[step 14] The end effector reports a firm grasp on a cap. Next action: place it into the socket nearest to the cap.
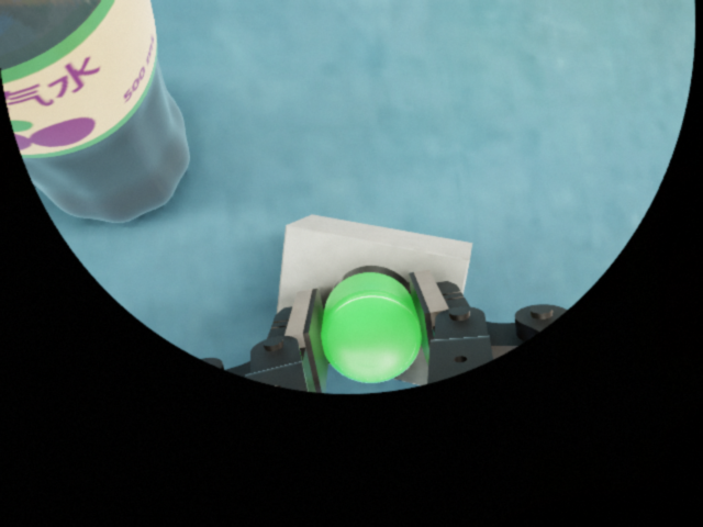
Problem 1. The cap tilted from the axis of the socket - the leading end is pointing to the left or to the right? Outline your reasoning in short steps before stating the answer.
Leading end at (369, 316)
10 mm back along its center line: (370, 327)
If it were straight, that would be at (363, 325)
The difference has a component of 7.3 px to the right
At about 3.09 px/mm, that's 7.3 / 3.09 = 2.4 mm
Its tail end leans asin(2.4 / 10) = 14° that way, so its leading end points to the left
So: left
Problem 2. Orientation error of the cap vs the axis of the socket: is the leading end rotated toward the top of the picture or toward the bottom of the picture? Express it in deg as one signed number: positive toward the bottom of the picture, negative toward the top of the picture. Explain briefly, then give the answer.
Leading end at (369, 316)
10 mm back along its center line: (370, 327)
If it were straight, that would be at (363, 325)
The difference has a component of 1.9 px toward the bottom of the picture
At about 2.99 px/mm, that's 1.9 / 2.99 = 0.6 mm
Its tail end leans asin(0.6 / 10) = 3° that way, so its leading end points toward the top of the picture
So: -3
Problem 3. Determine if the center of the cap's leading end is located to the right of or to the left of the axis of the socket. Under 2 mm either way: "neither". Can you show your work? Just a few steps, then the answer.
Leading end at (369, 316), socket at (373, 310)
Gap along the axis ≈ 6.7 mm
Pushed straight in, it lands at (373, 310)
Its miss has a component of 0.2 px to the right
Scale that way ≈ 2.83 px/mm
Offset = 0.2 / 2.83 = 0.1 mm
So: neither
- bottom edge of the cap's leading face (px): (369, 357)
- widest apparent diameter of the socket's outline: 93 px
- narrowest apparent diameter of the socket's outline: 86 px
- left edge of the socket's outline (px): (329, 307)
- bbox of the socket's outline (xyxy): [329, 265, 419, 353]
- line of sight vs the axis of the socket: 21°
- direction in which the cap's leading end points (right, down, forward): [0.01, -0.28, 0.96]
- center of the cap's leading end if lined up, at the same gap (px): (369, 316)
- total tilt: 14°
